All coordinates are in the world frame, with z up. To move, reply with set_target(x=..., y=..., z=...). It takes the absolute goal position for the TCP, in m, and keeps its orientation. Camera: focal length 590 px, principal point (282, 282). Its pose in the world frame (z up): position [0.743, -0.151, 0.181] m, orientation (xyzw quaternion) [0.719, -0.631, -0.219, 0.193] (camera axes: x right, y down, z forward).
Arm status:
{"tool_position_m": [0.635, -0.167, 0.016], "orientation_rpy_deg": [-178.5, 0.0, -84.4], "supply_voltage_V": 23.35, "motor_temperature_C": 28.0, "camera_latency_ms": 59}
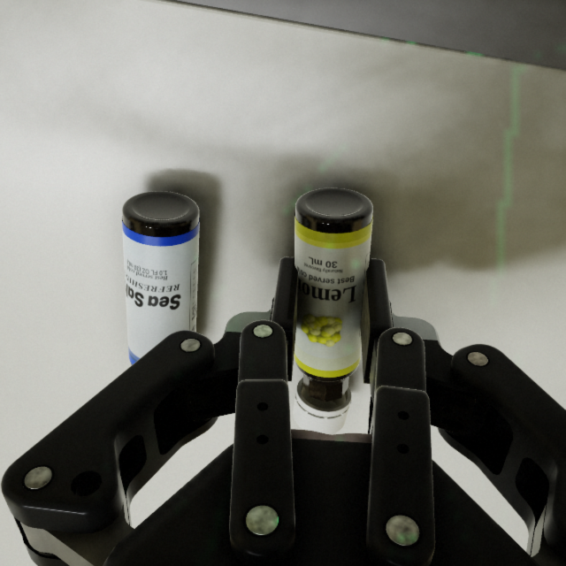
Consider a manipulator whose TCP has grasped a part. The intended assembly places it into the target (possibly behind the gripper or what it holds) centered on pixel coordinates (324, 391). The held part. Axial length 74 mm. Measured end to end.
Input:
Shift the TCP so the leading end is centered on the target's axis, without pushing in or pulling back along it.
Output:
set_target(x=0.635, y=-0.167, z=0.016)
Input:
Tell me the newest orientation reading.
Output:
[-178.5, 0.0, -84.4]
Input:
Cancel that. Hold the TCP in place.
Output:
set_target(x=0.635, y=-0.167, z=0.016)
